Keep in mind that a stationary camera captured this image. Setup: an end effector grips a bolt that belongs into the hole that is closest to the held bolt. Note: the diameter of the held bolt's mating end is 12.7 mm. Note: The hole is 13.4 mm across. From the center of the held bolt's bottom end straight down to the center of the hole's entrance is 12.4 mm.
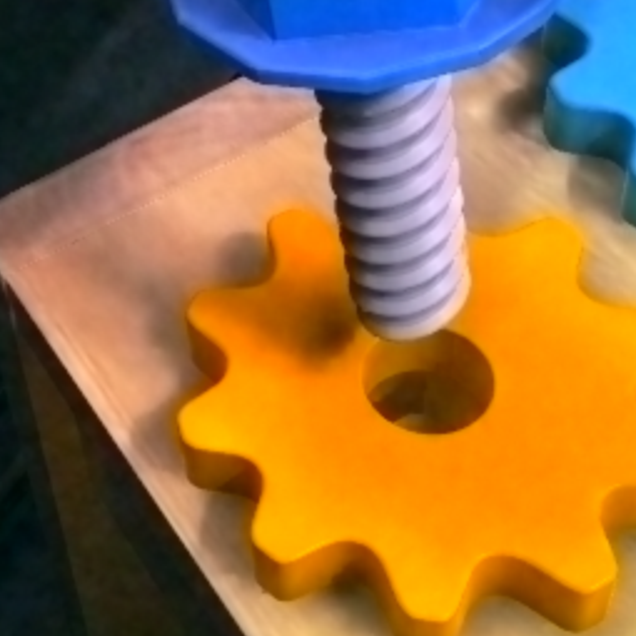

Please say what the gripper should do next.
Swing the bolt's top 6° right and 3° to the near side, pivoting on its lower end. Move the bolt 2.3 mm right and 0.7 mm to the near side. Then guide it straight in.

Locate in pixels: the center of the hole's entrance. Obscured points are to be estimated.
(426, 378)

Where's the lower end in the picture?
(408, 304)

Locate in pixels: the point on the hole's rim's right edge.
(494, 385)

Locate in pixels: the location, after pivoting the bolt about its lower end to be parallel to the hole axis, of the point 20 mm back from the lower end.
(414, 181)

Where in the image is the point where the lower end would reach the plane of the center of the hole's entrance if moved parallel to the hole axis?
(404, 370)
